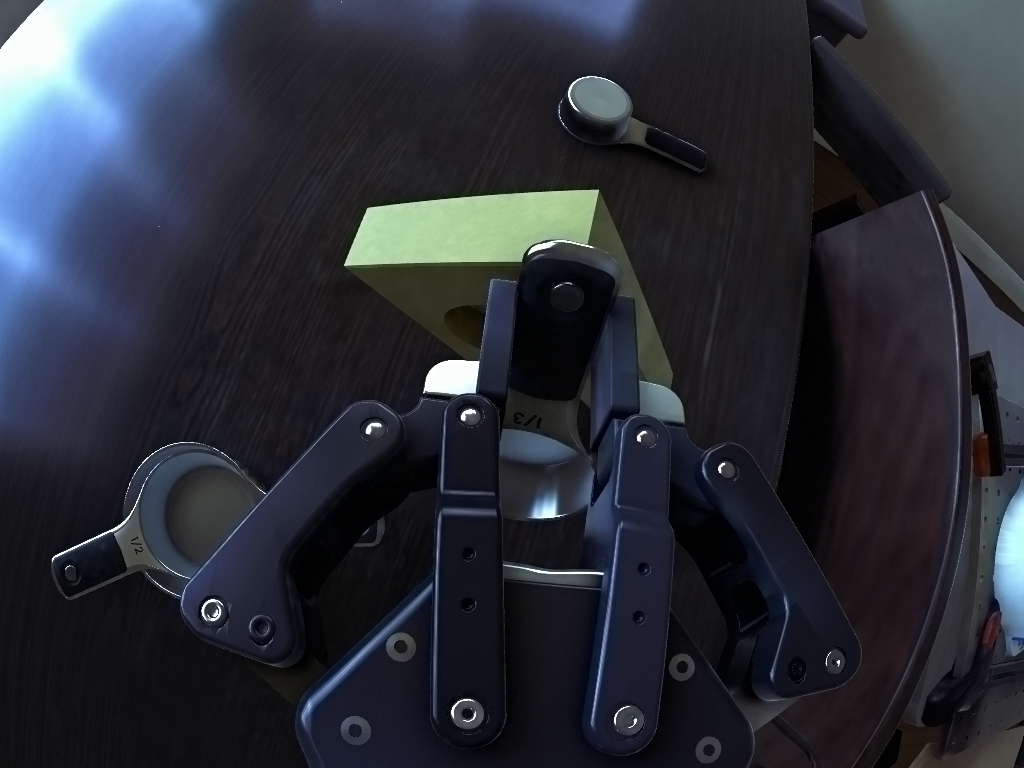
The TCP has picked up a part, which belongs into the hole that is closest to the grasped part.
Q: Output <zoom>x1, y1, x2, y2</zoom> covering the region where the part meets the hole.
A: <zoom>350, 150, 730, 530</zoom>
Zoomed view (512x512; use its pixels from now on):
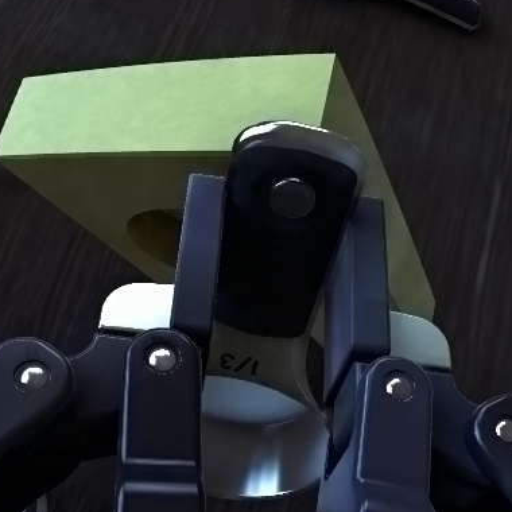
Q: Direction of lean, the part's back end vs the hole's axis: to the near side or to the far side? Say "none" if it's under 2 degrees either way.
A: Near side
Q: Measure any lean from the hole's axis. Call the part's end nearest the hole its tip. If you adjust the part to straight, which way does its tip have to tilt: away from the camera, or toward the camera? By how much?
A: Toward the camera, 27.8 degrees
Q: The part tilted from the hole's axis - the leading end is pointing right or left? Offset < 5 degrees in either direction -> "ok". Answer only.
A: ok
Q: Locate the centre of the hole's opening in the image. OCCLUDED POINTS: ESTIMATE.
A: (223, 254)
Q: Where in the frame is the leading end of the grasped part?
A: (238, 367)
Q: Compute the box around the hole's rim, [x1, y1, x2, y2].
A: [125, 208, 324, 291]
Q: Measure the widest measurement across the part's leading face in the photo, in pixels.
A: 190 px
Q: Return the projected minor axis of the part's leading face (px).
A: 117 px
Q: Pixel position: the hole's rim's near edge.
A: (230, 216)
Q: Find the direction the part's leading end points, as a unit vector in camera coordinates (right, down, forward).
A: [0.17, -0.73, 0.67]
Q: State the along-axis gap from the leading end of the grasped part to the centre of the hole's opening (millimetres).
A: 33.6 mm
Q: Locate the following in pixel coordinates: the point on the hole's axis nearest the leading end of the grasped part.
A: (197, 357)
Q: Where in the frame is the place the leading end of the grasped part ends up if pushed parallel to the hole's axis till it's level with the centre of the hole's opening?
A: (263, 263)
